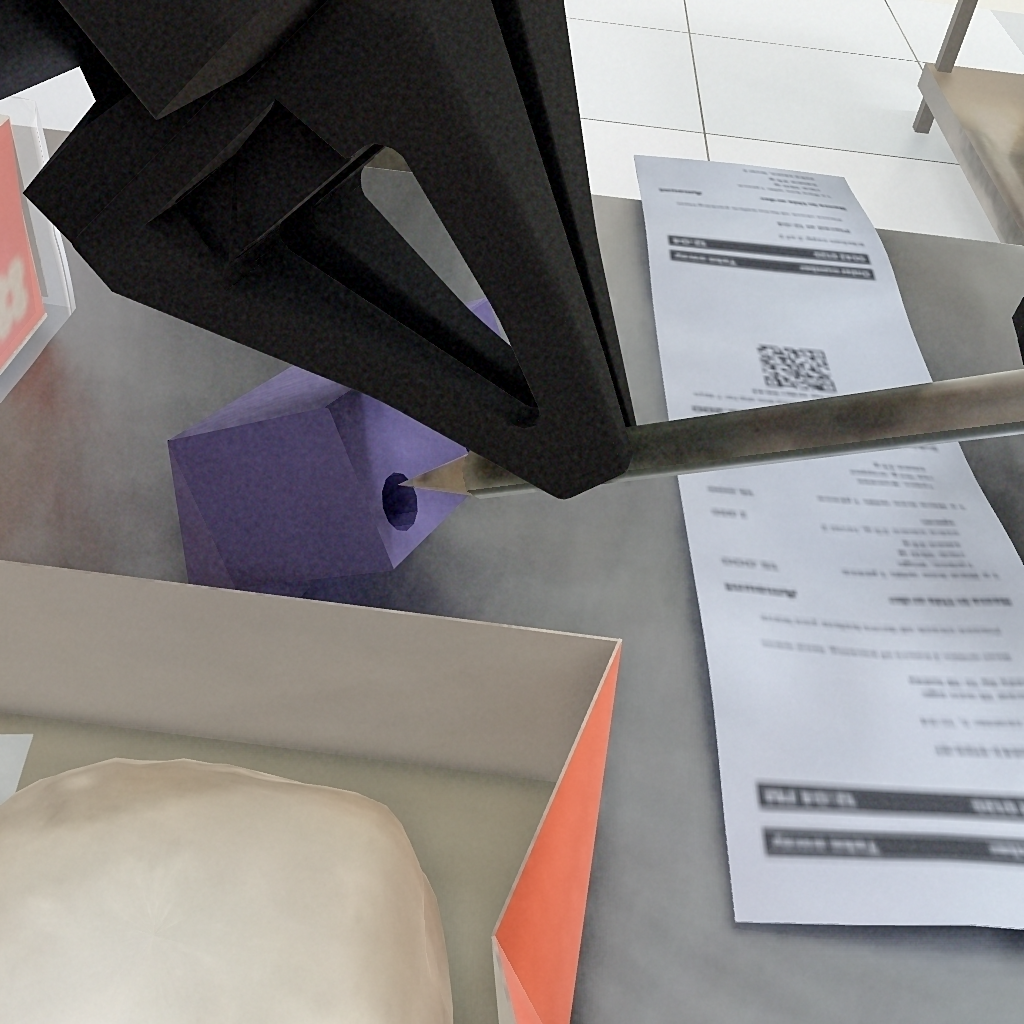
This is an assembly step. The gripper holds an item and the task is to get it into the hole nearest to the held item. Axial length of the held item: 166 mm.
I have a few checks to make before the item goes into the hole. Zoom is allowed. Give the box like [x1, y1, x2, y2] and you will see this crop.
[300, 380, 520, 600]
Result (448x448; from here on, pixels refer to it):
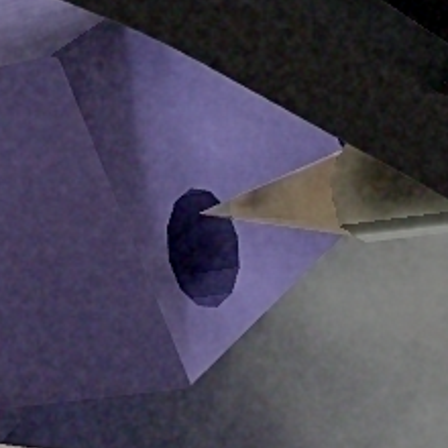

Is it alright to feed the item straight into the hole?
Not yet. Move the item 3.0 mm down in the image and 1.5 mm farther from the camera. Then push it straight in.

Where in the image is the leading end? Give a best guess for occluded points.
(198, 213)

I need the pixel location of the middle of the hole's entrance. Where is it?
(203, 247)

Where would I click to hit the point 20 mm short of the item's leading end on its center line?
(396, 187)

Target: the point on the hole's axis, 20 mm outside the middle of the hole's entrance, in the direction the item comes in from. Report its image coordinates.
(398, 218)

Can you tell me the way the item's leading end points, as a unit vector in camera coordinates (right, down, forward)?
[-0.86, 0.10, 0.50]

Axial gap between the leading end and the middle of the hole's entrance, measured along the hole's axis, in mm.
1.1 mm

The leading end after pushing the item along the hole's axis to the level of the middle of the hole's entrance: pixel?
(188, 215)

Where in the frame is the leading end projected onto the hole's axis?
(214, 246)

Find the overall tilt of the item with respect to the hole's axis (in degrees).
1 degree
